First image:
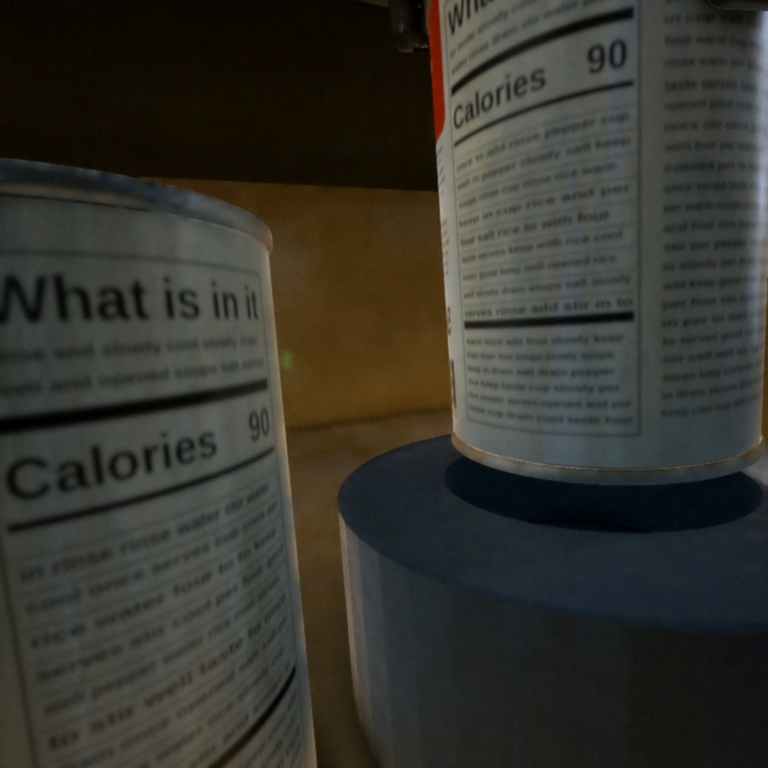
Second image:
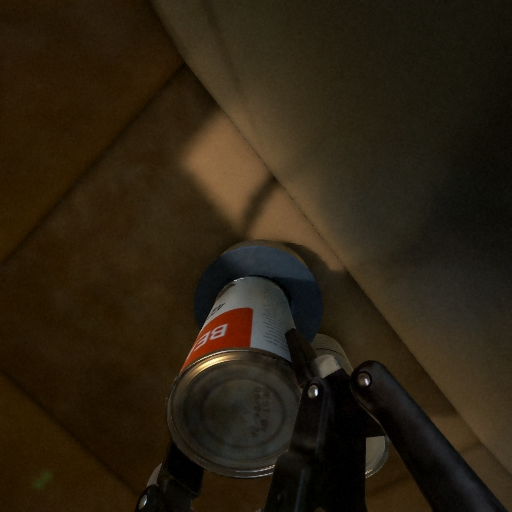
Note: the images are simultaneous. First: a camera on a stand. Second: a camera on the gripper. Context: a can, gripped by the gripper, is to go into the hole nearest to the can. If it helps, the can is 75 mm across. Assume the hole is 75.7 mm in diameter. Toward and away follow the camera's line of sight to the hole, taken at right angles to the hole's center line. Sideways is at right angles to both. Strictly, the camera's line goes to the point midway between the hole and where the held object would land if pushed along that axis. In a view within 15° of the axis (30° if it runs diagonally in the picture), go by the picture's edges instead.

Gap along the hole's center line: 10 mm
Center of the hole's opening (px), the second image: (256, 310)
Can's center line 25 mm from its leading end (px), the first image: (587, 344)
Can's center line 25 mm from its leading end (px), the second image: (250, 325)
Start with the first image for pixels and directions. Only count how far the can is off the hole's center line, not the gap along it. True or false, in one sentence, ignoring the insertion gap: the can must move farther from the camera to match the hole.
False, it must not move farther from the camera.
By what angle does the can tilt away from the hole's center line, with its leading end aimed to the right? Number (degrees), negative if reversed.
0
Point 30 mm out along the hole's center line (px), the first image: (580, 362)
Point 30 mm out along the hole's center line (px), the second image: (254, 325)
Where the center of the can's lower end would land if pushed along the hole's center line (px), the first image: (589, 468)
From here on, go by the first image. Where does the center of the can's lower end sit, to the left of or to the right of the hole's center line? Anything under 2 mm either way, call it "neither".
neither
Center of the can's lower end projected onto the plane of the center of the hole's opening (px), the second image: (252, 308)
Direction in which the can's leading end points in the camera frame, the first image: [0.08, 0.99, 0.15]
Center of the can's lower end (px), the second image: (251, 312)
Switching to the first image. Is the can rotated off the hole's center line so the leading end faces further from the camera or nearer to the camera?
Further
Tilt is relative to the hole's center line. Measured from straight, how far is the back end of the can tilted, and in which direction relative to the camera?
3°, toward the camera
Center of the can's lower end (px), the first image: (588, 434)
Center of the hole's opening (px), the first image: (583, 473)
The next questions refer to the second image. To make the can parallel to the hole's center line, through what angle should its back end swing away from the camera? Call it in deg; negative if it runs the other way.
+1
